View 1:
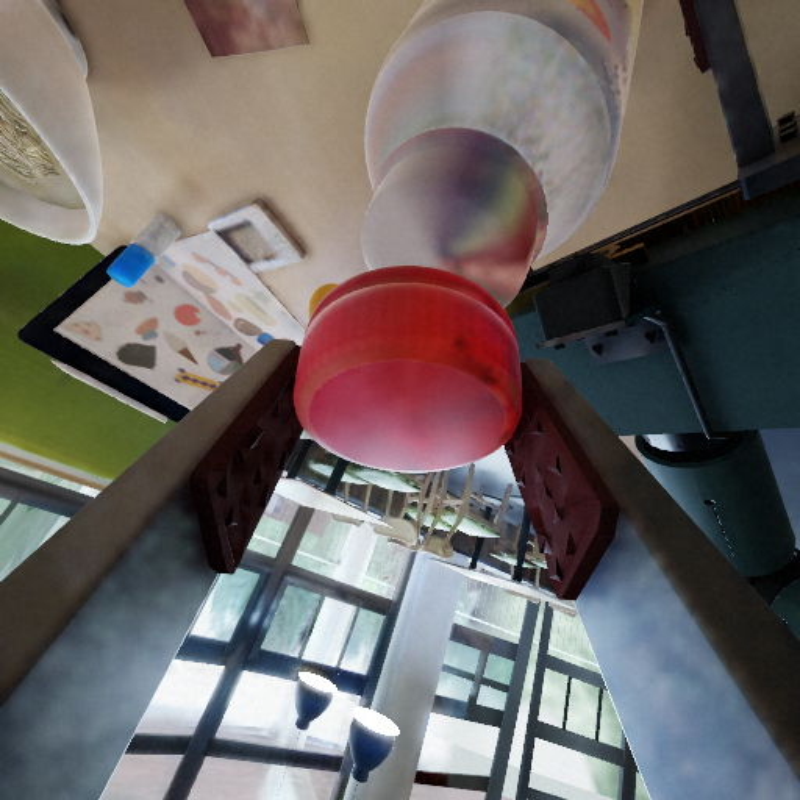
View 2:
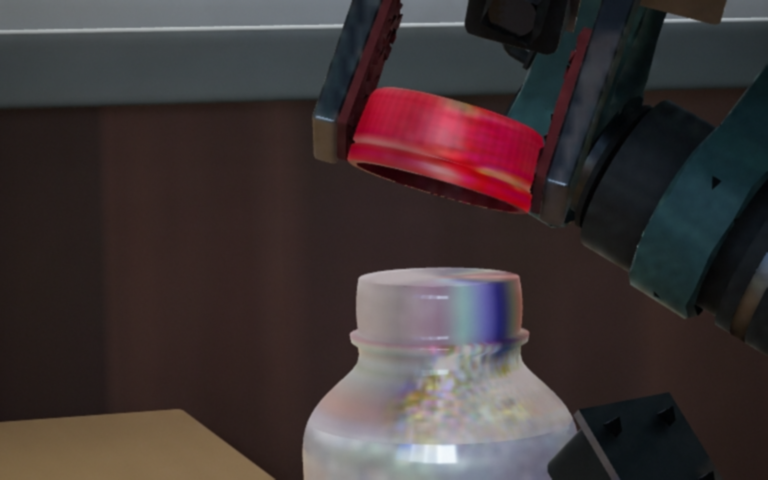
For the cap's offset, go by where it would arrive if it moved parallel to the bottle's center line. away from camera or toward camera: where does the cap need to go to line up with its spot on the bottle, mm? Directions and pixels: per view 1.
toward camera, 4.8 mm
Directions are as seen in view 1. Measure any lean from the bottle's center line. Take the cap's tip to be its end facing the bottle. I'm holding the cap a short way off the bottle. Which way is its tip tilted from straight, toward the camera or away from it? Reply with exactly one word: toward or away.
away
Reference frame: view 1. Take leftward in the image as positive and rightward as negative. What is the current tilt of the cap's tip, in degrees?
13°
